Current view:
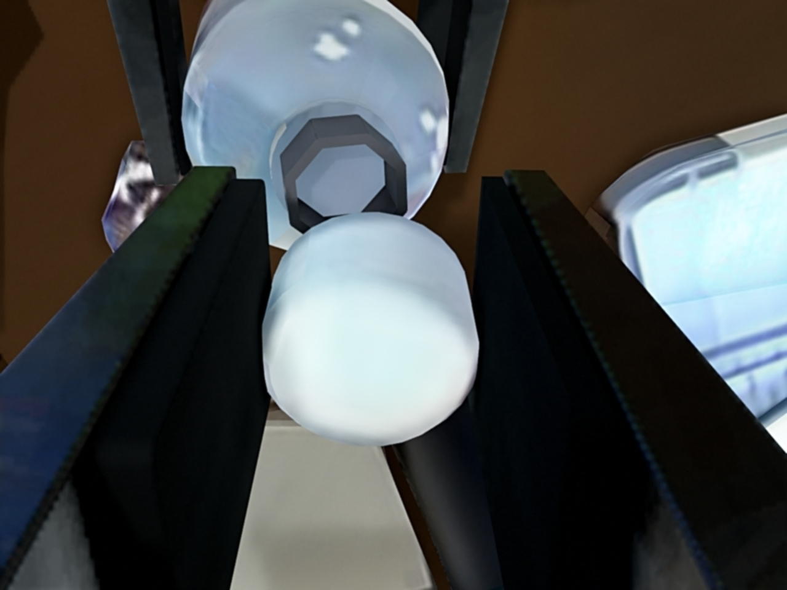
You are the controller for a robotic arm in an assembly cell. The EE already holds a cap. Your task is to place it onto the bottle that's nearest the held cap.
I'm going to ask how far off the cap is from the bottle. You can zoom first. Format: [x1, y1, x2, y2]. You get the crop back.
[220, 100, 590, 470]
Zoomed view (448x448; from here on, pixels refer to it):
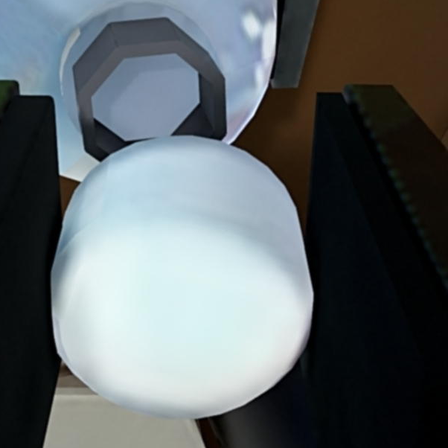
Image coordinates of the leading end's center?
(181, 244)
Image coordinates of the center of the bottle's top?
(154, 115)
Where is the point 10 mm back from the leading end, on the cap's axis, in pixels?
(180, 307)
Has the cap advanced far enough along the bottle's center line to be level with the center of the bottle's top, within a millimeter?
No
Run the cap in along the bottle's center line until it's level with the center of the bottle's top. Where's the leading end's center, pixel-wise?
(150, 155)
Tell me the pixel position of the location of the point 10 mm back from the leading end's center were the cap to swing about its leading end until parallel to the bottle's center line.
(202, 303)
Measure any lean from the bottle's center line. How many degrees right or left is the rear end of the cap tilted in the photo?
11° left.
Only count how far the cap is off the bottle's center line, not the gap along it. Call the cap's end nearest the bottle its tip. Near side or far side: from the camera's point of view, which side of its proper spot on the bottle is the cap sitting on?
Far side
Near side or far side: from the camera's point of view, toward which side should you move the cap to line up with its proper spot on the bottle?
Near side
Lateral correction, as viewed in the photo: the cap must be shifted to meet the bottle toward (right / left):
Right
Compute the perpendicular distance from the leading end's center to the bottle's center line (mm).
4.8 mm
